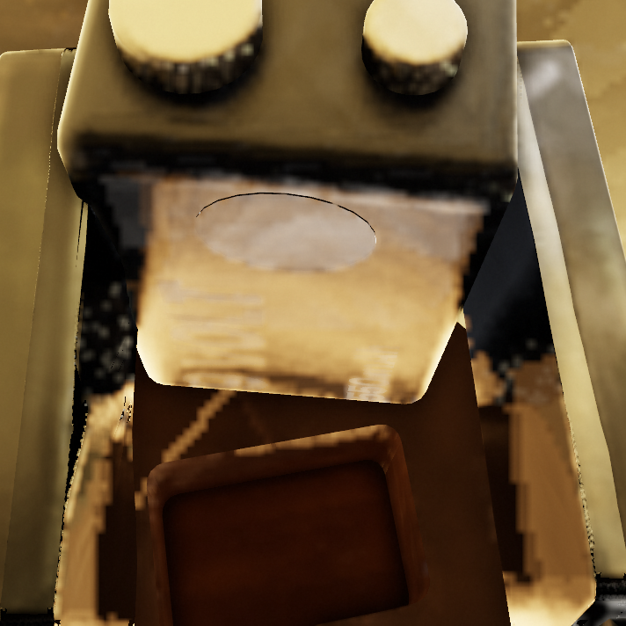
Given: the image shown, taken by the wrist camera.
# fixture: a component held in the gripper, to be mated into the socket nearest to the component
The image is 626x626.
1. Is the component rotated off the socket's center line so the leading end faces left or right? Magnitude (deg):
right, 1°
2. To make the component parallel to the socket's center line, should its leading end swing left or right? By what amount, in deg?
left, 1°
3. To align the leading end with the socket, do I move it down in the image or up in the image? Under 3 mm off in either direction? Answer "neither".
down
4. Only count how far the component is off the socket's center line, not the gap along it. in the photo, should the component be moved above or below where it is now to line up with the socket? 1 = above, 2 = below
2
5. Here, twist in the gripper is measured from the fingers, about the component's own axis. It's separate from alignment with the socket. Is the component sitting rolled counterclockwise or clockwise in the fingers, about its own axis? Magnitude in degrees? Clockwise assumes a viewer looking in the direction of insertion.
clockwise, 8°
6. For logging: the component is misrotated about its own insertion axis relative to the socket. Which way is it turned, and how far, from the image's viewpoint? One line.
clockwise 15 degrees
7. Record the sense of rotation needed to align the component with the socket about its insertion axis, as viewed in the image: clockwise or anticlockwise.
anticlockwise
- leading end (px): (293, 313)
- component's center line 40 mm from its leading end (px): (299, 89)
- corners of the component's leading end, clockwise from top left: (172, 222), (429, 245), (423, 409), (145, 387)
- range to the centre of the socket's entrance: 11.4 cm
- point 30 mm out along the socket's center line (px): (292, 472)
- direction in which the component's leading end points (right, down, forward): [-0.08, 0.46, 0.88]
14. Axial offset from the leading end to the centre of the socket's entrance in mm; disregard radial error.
Hard to tell from nearly end-on: probably 10 to 22 mm. A side view would help.
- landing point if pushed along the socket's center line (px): (290, 370)
